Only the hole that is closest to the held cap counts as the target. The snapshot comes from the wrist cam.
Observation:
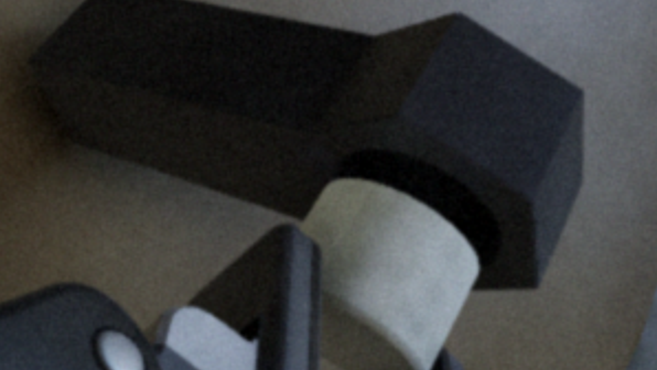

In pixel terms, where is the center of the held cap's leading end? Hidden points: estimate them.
(398, 234)
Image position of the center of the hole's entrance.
(415, 213)
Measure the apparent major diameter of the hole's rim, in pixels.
184
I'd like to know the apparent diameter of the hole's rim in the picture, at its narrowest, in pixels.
94
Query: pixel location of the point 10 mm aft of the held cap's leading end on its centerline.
(367, 289)
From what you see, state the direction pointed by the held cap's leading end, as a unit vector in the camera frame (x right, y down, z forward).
[0.47, -0.73, 0.49]
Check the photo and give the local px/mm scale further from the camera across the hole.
3.2
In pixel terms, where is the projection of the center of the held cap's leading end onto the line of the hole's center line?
(389, 260)
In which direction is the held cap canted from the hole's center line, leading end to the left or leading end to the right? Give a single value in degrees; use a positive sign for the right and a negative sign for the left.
0
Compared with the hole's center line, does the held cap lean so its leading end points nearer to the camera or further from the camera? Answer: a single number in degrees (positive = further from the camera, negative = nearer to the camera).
-5
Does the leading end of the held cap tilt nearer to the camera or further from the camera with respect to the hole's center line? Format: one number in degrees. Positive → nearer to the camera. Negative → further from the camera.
5
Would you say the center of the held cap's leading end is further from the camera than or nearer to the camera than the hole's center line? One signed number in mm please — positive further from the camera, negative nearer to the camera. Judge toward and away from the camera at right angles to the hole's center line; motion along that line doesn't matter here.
-8.7
